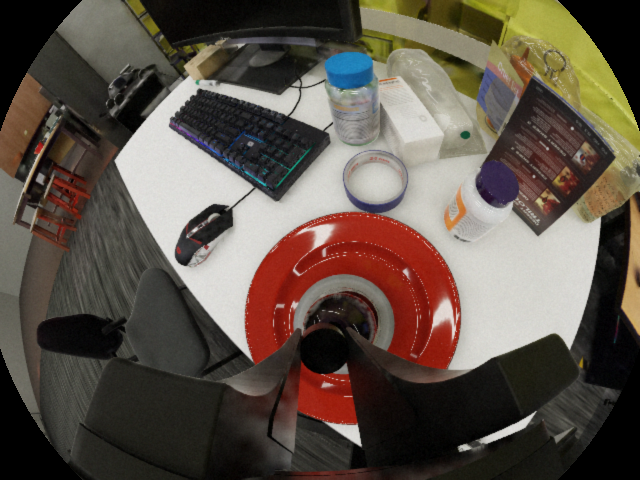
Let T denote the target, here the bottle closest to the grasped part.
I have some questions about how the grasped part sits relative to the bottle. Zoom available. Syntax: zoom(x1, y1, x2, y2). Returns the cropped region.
zoom(270, 290, 370, 390)
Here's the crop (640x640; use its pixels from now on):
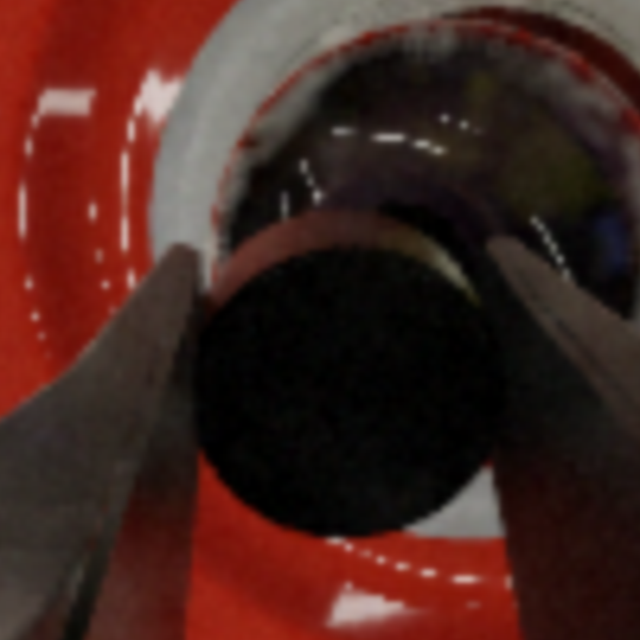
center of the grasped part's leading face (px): (338, 343)
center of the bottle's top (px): (393, 282)
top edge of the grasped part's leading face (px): (338, 205)
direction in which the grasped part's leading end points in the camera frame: [-0.04, 0.22, 0.98]
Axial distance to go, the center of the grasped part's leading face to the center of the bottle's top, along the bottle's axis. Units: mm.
Can't tell exactly from nearly end-on: about 0 to 12 mm. A look from the side would settle it.
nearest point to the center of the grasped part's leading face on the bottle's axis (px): (380, 290)
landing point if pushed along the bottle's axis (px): (353, 332)
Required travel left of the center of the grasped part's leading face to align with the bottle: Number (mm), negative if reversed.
-4.0
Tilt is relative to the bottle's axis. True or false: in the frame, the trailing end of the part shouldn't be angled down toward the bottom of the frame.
True
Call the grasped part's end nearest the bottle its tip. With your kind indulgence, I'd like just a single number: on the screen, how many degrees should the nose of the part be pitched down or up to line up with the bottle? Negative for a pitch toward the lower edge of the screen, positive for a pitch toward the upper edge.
-5°
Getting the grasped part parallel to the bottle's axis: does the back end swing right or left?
left
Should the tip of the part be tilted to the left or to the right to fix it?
The tip should be tilted to the right.
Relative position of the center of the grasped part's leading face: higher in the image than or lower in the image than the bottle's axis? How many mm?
5.2 mm lower
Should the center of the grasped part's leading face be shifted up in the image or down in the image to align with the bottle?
up
